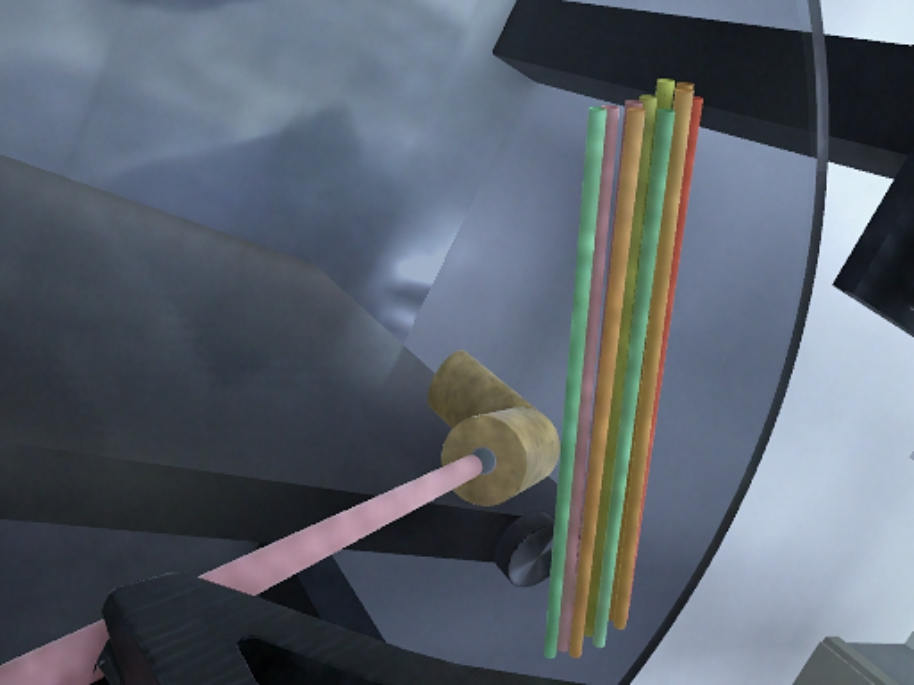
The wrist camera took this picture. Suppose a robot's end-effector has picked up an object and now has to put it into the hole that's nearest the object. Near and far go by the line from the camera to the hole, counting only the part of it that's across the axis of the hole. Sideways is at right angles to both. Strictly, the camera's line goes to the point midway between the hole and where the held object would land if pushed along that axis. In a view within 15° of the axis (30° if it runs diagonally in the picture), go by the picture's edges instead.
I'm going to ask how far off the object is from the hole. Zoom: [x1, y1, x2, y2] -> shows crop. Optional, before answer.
[390, 360, 570, 540]
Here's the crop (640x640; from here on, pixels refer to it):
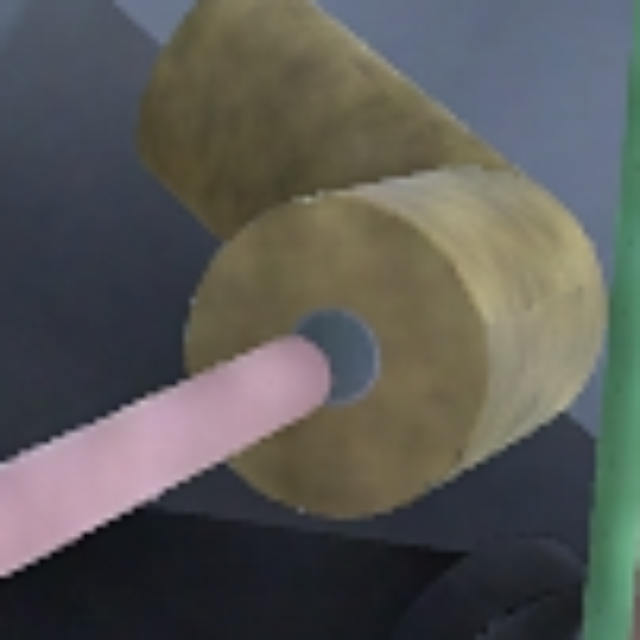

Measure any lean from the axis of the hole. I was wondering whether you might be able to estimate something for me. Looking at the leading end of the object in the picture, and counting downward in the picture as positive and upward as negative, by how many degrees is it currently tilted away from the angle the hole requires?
-2°

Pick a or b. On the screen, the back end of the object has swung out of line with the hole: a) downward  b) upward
a

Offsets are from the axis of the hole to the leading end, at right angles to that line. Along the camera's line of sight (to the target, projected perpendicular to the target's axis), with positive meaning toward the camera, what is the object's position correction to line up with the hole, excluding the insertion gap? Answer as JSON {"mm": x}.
{"mm": 3.2}

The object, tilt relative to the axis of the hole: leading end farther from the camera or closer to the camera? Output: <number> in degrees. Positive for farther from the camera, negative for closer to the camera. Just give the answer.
-1

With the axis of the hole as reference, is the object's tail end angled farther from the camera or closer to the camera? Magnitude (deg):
Farther, 1°

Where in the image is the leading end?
(293, 376)

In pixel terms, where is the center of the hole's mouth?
(332, 357)

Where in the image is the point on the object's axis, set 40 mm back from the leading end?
(79, 481)

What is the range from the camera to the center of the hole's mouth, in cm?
21.5 cm

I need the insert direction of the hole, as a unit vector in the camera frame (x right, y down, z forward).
[0.34, 0.02, 0.94]

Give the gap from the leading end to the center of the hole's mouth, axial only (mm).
0.6 mm

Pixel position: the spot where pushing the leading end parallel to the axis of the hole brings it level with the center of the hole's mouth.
(296, 375)

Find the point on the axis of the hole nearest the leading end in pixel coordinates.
(330, 358)
